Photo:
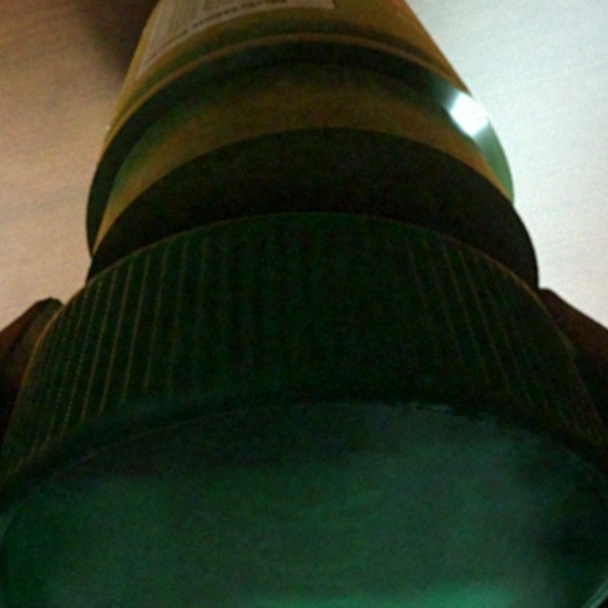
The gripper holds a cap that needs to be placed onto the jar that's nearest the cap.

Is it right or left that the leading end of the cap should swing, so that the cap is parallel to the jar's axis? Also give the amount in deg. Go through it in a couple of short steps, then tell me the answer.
Leading end at x=297, y=414
20 mm back along its center line: x=308, y=591
If it were straight, that would be at x=311, y=588
The difference has a component of 3.5 px left
At about 9.84 px/mm, that's 3.5 / 9.84 = 0.4 mm
Its rear end leans asin(0.4 / 20) = 1° that way, so its leading end points right
=> Left, 1°

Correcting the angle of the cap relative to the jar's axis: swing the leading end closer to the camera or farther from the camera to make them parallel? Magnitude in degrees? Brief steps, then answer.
If it were straight, the cap would be seen about 54° from end-on
It's seen about 56° from end-on
Its rear end leans 56 - 54 = 2° farther from the camera, so its leading end points closer to the camera
=> Farther, 2°

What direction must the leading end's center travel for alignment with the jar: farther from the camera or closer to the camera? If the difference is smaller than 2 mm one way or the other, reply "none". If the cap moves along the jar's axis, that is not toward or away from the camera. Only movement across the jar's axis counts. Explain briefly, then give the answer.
Leading end at x=297, y=414, jar at x=314, y=327
Gap along the axis ≈ 7.2 mm
Pushed straight on, it lands at x=293, y=368
Its miss has a component of 39.7 px farther from the camera
Scale that way ≈ 5.1 px/mm
Offset = 39.7 / 5.1 = 7.8 mm
=> Closer

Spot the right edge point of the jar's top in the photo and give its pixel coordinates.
x=543, y=303

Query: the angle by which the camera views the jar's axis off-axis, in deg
47°

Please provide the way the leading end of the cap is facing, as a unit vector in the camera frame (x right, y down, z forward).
[-0.03, -0.55, 0.83]

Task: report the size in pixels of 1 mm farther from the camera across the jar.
5.3

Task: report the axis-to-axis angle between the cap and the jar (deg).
2°
